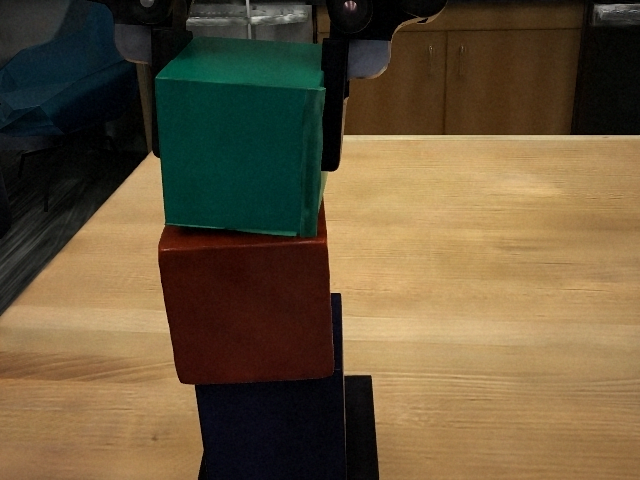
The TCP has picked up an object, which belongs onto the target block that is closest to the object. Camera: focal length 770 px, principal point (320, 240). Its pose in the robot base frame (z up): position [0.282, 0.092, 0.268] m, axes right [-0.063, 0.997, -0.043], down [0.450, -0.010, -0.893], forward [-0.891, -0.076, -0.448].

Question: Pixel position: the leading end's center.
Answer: (253, 198)

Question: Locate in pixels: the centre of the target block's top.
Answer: (246, 208)

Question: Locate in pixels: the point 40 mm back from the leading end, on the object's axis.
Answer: (251, 76)

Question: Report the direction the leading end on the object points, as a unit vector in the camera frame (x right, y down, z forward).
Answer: [-0.03, 0.87, 0.50]

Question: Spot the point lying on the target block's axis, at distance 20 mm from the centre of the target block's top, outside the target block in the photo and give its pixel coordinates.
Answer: (240, 149)

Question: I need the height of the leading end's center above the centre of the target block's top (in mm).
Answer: 2.8 mm

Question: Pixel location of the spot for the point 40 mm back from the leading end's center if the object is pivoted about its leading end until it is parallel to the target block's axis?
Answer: (242, 74)

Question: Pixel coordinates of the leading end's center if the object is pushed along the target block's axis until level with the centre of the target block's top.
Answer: (253, 206)

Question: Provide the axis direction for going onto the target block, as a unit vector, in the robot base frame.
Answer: [0.00, 0.00, -1.00]

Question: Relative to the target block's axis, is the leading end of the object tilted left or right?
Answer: Left

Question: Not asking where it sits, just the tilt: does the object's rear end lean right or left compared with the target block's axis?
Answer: Right

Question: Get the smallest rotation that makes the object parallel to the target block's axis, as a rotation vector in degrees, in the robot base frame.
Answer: [4, -3, 0]

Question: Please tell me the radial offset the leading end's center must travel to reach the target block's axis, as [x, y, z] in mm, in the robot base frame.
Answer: [1.2, -2.3, 0.0]

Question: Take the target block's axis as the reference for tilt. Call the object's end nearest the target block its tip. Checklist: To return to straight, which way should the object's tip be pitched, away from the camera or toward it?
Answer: The tip should be pitched 4° toward the camera.

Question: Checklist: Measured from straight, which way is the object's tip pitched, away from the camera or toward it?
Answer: The tip is pitched 4° away from the camera.

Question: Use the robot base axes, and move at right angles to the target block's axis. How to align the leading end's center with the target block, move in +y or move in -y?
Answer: -y

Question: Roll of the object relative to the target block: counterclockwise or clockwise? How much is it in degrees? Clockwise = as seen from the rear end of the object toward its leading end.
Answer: Clockwise, 8°

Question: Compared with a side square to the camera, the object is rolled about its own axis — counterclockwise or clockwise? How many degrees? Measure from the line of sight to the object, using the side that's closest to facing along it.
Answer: Clockwise, 11°
